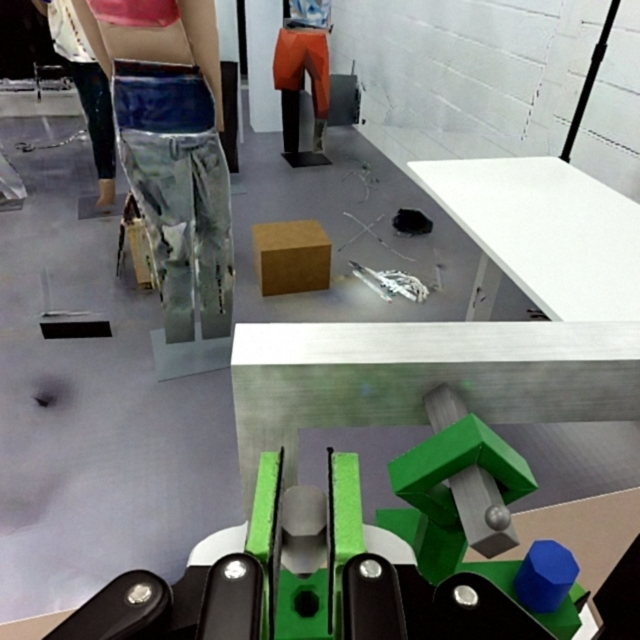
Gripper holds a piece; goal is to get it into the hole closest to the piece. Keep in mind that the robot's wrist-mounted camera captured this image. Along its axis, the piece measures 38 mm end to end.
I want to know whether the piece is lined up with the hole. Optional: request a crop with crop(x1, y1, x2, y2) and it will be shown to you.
crop(200, 470, 370, 640)
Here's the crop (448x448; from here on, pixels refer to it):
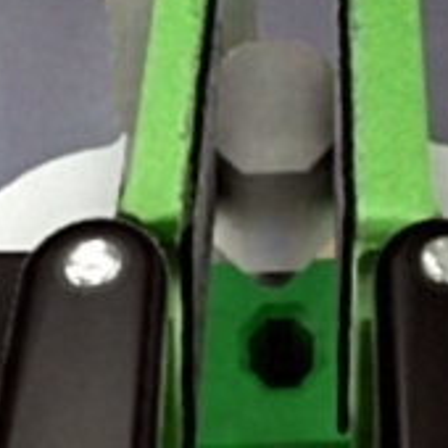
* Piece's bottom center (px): [271, 275]
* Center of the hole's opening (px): [282, 346]
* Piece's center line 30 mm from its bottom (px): [272, 144]
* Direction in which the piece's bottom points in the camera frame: [-0.02, 0.79, 0.61]
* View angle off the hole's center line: 25 degrees
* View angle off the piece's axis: 26 degrees
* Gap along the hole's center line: 0.0215 m
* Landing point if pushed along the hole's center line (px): [269, 358]
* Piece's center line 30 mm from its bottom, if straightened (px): [275, 136]

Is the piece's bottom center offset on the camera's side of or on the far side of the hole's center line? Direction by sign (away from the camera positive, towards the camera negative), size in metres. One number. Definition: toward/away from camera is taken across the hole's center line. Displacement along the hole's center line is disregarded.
-0.0016

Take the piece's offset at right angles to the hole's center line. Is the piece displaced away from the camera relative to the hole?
No

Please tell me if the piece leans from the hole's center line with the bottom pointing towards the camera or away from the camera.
Away

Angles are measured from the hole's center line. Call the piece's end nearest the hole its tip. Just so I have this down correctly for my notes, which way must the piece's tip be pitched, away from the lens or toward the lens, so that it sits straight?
Toward

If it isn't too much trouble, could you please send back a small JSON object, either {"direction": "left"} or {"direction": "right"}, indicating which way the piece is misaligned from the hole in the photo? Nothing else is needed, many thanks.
{"direction": "left"}

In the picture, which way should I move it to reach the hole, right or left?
right
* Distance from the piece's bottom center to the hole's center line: 0.0024 m
